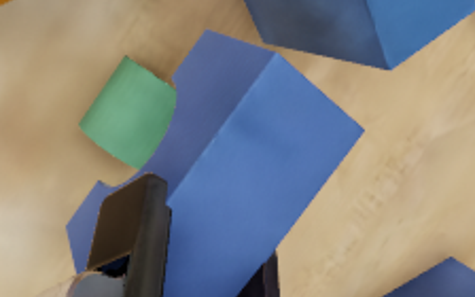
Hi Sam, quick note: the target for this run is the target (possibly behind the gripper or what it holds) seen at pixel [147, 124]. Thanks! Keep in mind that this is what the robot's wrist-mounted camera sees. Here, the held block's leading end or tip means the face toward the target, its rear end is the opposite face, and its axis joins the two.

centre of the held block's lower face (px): (177, 155)
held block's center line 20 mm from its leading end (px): (202, 184)
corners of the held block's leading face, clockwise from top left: (205, 27), (282, 90), (153, 265), (64, 226)
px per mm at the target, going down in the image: 2.4
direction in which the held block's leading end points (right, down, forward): [-0.33, -0.31, 0.89]
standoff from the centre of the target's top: 34 mm
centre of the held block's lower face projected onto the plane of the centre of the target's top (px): (147, 125)
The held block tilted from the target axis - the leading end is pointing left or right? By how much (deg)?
left, 1°
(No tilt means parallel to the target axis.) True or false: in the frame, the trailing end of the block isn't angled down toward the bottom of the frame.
False
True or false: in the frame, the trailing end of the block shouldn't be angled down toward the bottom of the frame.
True
